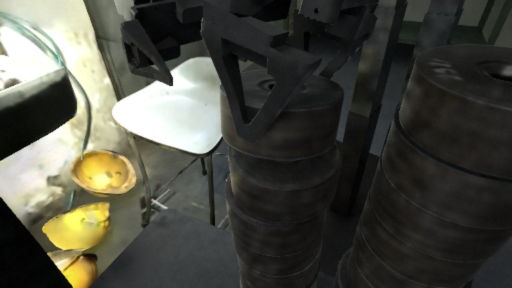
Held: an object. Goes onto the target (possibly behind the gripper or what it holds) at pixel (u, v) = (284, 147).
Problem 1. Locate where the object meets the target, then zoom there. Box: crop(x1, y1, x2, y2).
crop(180, 50, 380, 250)
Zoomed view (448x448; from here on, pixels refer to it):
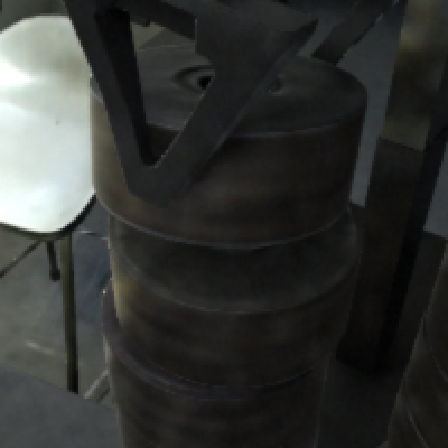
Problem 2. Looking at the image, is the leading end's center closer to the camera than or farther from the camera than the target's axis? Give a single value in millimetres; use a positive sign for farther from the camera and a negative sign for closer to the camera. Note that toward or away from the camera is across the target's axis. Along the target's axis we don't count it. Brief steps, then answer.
Leading end at [219, 180], target at [233, 219]
Gap along the axis ≈ 11.0 mm
Pushed straight on, it lands at [219, 203]
Its miss has a component of 15.0 px farther from the camera
Scale that way ≈ 1.56 px/mm
Offset = 15.0 / 1.56 = 9.6 mm
Final answer: +9.6
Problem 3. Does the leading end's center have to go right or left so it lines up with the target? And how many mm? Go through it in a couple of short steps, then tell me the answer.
Leading end at [219, 180], target at [233, 219]
Gap along the axis ≈ 11.0 mm
Pushed straight on, it lands at [219, 203]
Its miss has a component of 14.8 px left
Scale that way ≈ 2.58 px/mm
Offset = 14.8 / 2.58 = 5.7 mm
Final answer: Right, 5.7 mm
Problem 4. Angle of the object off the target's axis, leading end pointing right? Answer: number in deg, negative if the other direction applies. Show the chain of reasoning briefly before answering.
Leading end at [219, 180]
10 mm back along its center line: [221, 157]
If it were straight, that would be at [219, 158]
The difference has a component of 1.3 px right
At about 2.66 px/mm, that's 1.3 / 2.66 = 0.5 mm
Its tail end leans asin(0.5 / 10) = 3° that way, so its leading end points left
Final answer: -3
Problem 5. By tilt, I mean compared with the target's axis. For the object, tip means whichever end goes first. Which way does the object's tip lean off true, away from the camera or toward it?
Toward
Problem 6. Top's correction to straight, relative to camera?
8° toward the camera.
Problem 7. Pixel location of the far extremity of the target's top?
[234, 151]
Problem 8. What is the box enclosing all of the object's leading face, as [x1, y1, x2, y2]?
[92, 132, 348, 249]
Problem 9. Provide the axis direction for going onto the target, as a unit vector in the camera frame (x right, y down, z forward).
[0.03, 0.80, 0.61]
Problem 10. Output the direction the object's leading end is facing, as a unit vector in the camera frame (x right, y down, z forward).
[-0.03, 0.87, 0.49]
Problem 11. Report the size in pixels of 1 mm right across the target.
2.6
